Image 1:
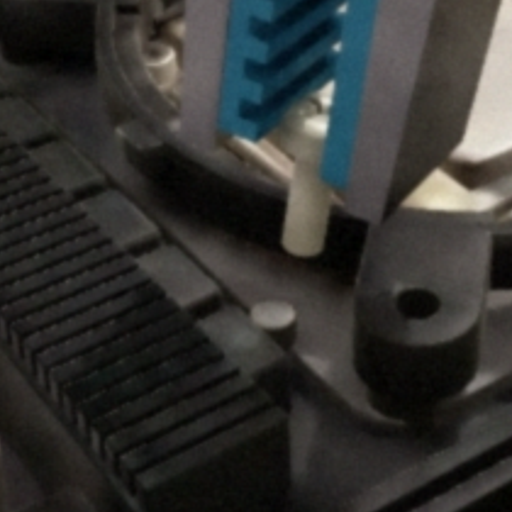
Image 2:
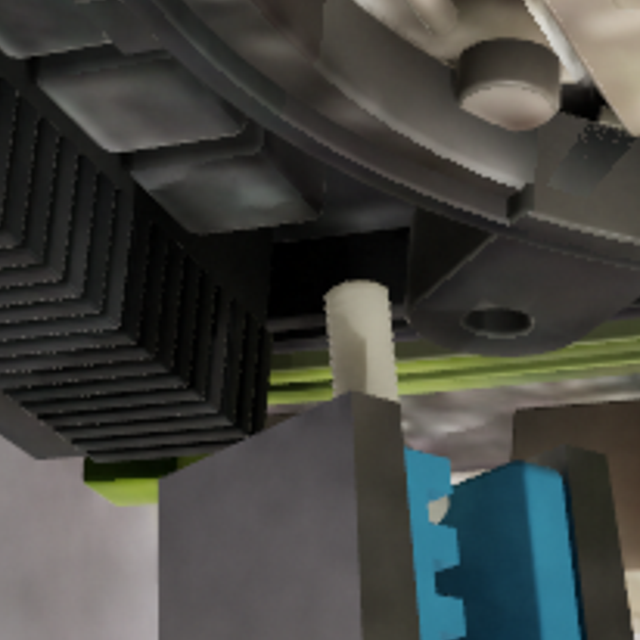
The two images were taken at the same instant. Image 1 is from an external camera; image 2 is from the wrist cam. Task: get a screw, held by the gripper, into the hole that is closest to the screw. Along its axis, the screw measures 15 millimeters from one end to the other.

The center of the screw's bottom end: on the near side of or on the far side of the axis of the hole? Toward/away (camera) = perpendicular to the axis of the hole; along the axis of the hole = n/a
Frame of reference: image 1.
Far side

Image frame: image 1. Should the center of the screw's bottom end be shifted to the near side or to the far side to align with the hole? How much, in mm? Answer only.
5.6 mm to the near side

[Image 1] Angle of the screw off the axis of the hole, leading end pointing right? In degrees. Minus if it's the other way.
-9

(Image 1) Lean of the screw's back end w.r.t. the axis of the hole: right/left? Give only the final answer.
Right

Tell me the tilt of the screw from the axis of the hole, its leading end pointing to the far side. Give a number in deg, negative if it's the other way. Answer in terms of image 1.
-2

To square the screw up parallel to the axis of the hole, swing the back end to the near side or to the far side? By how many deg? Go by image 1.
2° to the near side
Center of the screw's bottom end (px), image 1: (301, 247)
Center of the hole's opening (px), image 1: (417, 302)
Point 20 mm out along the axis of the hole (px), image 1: (423, 120)
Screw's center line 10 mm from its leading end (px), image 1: (316, 158)
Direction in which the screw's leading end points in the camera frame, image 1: [-0.12, 0.83, 0.55]
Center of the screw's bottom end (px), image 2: (355, 289)
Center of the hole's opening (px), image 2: (498, 323)
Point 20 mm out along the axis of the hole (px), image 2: (482, 624)
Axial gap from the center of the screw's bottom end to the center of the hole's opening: 1.9 mm
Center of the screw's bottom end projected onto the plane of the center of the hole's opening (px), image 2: (357, 261)
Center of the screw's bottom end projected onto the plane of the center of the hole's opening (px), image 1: (302, 262)

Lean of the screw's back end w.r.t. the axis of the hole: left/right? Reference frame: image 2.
Right

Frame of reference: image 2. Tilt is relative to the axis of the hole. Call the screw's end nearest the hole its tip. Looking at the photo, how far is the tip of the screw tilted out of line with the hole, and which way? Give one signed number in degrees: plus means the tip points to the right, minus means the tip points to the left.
-9°
